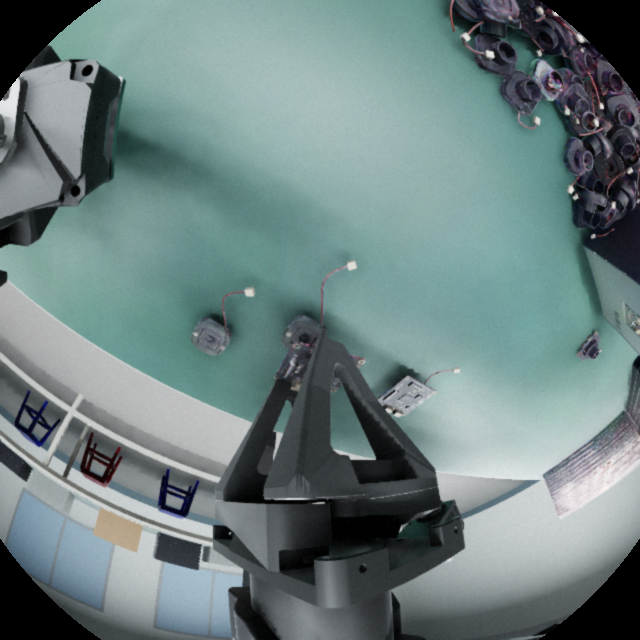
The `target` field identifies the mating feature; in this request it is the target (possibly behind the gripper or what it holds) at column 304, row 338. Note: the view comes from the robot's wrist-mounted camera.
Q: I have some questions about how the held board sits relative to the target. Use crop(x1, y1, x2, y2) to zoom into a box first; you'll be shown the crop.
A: crop(220, 270, 370, 420)
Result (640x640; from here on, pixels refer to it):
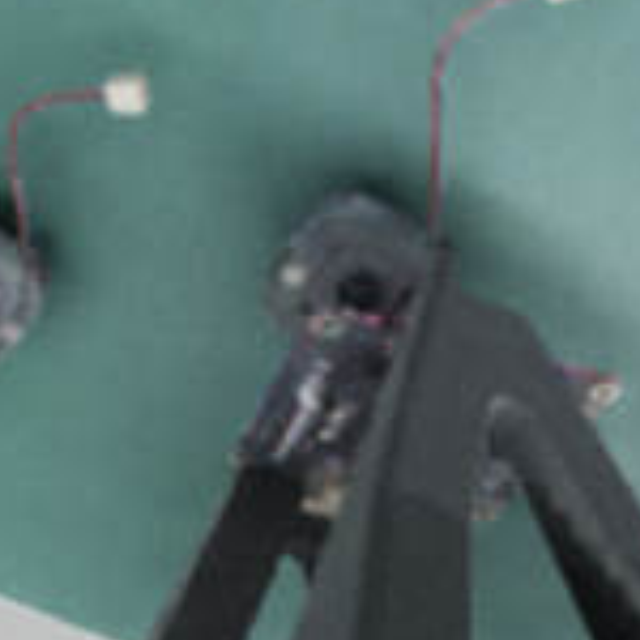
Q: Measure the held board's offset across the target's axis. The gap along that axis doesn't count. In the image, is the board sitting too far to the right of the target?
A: Yes
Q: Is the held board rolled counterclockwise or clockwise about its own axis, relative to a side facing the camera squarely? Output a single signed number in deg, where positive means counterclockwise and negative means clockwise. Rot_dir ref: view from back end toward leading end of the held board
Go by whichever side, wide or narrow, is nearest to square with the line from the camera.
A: -21.4
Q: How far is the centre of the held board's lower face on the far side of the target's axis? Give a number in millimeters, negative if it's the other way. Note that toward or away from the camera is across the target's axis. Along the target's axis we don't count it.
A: -2
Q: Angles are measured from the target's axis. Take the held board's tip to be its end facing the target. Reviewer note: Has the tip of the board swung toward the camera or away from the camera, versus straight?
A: The tip has swung 12.1° toward the camera.
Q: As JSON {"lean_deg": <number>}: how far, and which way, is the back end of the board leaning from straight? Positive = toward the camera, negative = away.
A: {"lean_deg": -12.1}
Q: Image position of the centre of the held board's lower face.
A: (415, 418)
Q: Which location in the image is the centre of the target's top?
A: (359, 293)
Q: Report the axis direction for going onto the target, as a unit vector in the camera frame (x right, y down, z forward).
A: [-0.02, -0.58, 0.81]
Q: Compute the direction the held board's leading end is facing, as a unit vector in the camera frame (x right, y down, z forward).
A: [0.02, -0.74, 0.67]
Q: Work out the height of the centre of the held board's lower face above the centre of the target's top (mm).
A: 27 mm
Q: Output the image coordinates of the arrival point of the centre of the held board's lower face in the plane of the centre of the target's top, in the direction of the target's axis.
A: (412, 282)
